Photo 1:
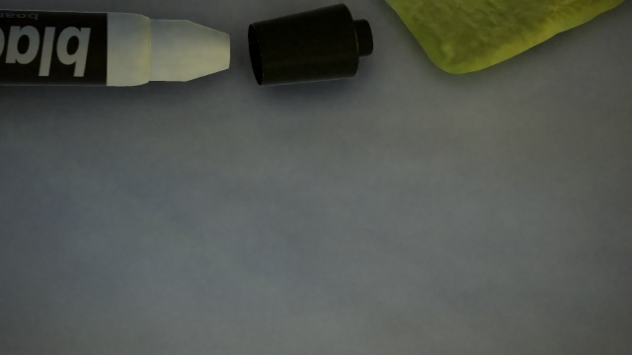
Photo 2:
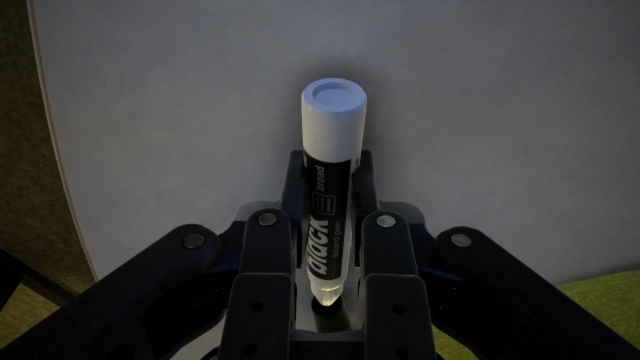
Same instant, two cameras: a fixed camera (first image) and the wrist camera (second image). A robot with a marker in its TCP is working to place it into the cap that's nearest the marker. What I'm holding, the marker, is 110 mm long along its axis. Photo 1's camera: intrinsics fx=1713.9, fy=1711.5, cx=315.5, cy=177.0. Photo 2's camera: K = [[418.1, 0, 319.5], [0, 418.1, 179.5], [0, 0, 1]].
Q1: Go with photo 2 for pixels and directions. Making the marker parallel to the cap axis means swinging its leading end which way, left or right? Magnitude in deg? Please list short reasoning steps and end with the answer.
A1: Leading end at (326, 297)
50 mm back along its center line: (329, 229)
If it were straight, that would be at (305, 226)
The difference has a component of 21.9 px right
At about 2.61 px/mm, that's 21.9 / 2.61 = 8.4 mm
Its tail end leans asin(8.4 / 50) = 10° that way, so its leading end points left
=> right, 10°
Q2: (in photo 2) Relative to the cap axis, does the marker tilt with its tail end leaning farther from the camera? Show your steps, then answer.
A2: Leading end at (326, 297)
50 mm back along its center line: (329, 229)
If it were straight, that would be at (305, 226)
The difference has a component of 8.6 px closer to the camera
At about 1.92 px/mm, that's 8.6 / 1.92 = 4.5 mm
Its tail end leans asin(4.5 / 50) = 5° that way, so its leading end points farther from the camera
=> no
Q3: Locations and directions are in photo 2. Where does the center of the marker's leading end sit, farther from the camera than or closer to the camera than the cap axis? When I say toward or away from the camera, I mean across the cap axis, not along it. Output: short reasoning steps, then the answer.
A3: Photo 2: leading end at (326, 297), cap at (326, 302)
Photo 1: leading end at (228, 51), cap at (256, 54)
Let g be the gap along the axis, d the offset away from photo 2's camera, and s the offset to the right in photo 2
s ≈ 0.6 mm
In photo 2 it looks 2.1 mm out along the axis: 0.55 g + 0.84 d = 2.1
In photo 1 it looks 6.3 mm out along the axis: 0.98 g + 0.11 d + 0.14 s = 6.3
Solving: g = 6.5 mm, d = -1.8 mm
=> closer
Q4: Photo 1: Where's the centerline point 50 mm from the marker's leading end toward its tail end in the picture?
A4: (13, 47)
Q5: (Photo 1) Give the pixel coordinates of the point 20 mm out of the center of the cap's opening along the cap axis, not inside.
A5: (173, 67)
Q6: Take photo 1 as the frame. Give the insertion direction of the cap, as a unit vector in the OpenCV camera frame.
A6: [0.96, -0.17, 0.20]
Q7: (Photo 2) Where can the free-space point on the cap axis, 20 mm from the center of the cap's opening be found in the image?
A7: (319, 278)
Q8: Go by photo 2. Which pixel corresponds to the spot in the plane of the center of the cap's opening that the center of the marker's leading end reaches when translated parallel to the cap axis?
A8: (328, 305)
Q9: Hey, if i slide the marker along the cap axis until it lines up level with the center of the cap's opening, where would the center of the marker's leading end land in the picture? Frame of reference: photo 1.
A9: (255, 47)
